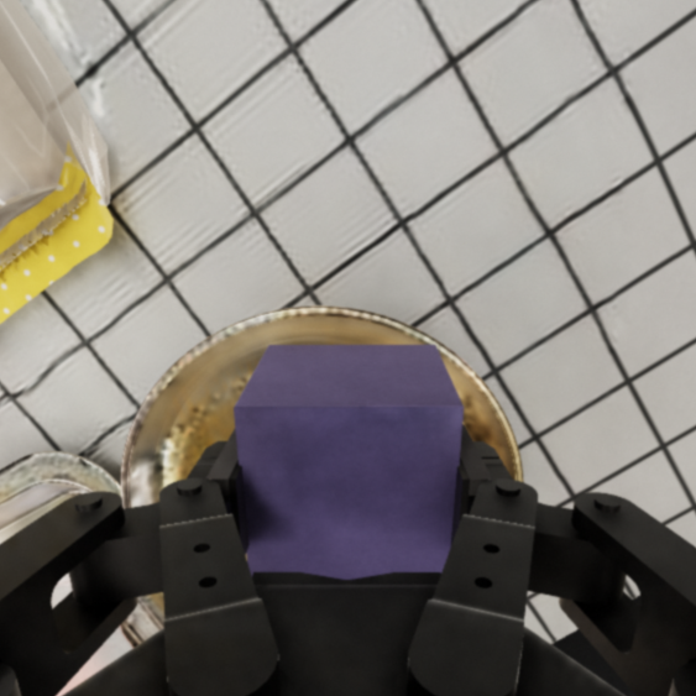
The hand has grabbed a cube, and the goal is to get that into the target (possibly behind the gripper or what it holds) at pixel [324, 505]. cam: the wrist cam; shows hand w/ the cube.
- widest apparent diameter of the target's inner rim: 381 px
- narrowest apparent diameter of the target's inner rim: 335 px
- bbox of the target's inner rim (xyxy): [133, 320, 514, 654]

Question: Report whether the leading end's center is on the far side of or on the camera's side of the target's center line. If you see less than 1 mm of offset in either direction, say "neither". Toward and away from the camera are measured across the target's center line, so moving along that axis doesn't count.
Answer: camera's side

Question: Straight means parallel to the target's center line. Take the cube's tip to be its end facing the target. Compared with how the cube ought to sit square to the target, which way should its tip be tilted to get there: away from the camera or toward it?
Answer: Away from the camera
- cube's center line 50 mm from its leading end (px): [349, 502]
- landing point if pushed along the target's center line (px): [352, 413]
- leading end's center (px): [351, 420]

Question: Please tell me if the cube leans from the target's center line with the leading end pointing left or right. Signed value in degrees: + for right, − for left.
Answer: -1.0
